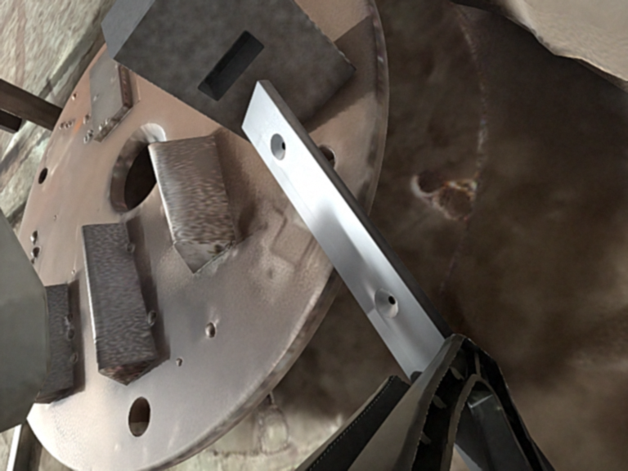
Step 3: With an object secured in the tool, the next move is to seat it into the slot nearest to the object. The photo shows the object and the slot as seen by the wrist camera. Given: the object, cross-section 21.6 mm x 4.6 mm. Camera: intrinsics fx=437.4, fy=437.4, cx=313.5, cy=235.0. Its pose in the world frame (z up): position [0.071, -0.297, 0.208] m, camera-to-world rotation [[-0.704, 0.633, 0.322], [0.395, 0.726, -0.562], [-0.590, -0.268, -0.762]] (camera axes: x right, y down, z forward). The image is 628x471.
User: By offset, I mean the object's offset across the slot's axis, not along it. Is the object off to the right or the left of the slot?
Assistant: It's off to the right.
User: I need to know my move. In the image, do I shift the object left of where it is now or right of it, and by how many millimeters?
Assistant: Left of it, 1 mm
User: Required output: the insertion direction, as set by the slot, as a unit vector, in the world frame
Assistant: [0.00, -1.00, 0.00]
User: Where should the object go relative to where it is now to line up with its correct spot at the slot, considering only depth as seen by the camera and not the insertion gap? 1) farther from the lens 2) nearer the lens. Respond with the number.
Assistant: 2
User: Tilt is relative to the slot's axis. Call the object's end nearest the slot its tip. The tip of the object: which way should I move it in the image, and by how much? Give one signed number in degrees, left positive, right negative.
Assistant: -4°
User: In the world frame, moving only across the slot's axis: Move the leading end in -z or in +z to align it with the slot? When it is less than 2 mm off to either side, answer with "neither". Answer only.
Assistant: +z
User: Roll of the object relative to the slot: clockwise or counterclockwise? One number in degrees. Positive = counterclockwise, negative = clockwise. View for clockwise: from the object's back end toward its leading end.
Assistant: 30
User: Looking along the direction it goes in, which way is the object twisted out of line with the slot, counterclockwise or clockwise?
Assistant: It's twisted 30° counterclockwise out of line.
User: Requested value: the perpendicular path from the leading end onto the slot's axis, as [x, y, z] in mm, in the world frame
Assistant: [-2.5, 0.0, 8.8]
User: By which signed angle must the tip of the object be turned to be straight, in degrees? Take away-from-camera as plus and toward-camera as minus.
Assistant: +14°
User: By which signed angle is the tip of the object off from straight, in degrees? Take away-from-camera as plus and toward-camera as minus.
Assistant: -14°
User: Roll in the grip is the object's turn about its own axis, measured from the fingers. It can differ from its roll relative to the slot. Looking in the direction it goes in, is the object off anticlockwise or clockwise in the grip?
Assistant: anticlockwise
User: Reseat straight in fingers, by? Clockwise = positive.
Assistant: +15°
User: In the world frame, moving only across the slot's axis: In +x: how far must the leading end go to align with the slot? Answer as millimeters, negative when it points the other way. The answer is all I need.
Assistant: -3
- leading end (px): (254, 104)
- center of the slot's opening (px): (230, 67)
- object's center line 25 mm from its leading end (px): (289, 154)
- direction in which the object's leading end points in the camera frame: [-0.52, -0.78, 0.34]
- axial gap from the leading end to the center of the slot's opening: 12 mm
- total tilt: 15°
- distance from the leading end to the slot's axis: 9 mm
